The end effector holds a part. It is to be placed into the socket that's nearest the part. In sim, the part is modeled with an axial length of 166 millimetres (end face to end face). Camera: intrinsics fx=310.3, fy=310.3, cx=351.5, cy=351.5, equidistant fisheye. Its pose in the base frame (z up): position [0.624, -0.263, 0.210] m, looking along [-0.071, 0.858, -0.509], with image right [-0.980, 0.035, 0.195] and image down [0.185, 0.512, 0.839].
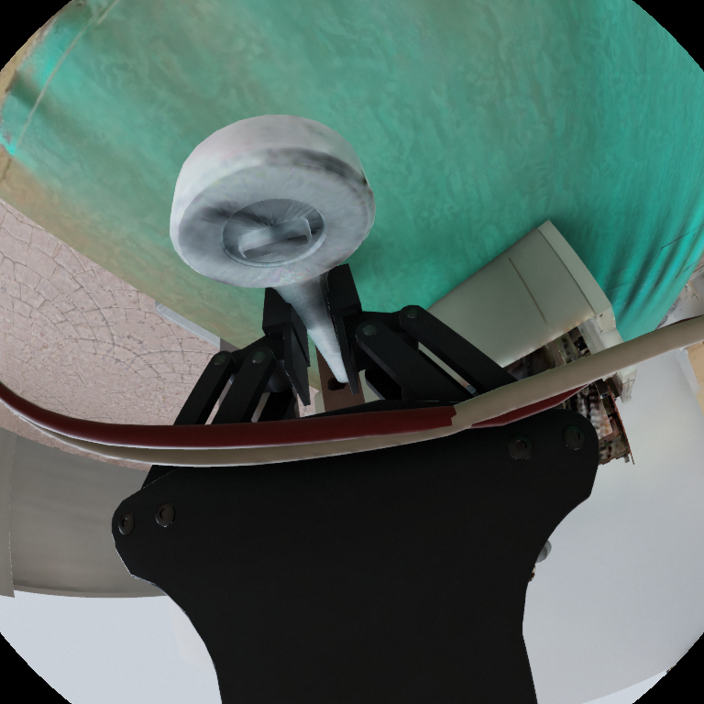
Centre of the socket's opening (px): [336, 383]
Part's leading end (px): [345, 377]
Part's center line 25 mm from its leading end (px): [341, 368]
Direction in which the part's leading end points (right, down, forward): [0.07, 0.27, 0.96]
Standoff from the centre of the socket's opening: 3.6 mm
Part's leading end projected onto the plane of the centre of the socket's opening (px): [346, 379]
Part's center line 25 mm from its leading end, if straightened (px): [339, 357]
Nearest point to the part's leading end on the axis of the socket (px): [335, 381]

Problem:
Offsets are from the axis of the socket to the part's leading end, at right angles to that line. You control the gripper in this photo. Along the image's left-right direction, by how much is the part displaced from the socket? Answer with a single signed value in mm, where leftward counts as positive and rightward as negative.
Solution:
-6.6 mm

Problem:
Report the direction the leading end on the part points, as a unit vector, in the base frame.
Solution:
[-0.08, 0.96, -0.25]

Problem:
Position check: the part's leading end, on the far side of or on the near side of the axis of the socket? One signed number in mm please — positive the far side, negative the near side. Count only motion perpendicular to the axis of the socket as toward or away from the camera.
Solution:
0.3

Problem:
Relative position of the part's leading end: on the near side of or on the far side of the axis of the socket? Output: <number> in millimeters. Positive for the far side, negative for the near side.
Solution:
0.3

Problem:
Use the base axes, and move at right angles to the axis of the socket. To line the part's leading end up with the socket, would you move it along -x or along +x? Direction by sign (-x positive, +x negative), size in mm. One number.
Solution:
-6.5

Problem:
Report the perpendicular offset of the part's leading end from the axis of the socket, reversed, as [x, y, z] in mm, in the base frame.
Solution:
[6.5, 0.5, 1.0]

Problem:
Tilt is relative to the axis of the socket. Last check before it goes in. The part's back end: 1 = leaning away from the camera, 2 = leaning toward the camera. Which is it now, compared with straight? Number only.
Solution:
2

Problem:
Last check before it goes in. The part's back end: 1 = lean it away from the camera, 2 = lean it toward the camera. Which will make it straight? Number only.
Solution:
1

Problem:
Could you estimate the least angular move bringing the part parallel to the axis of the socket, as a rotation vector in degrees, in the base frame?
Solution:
[14, 1, 0]
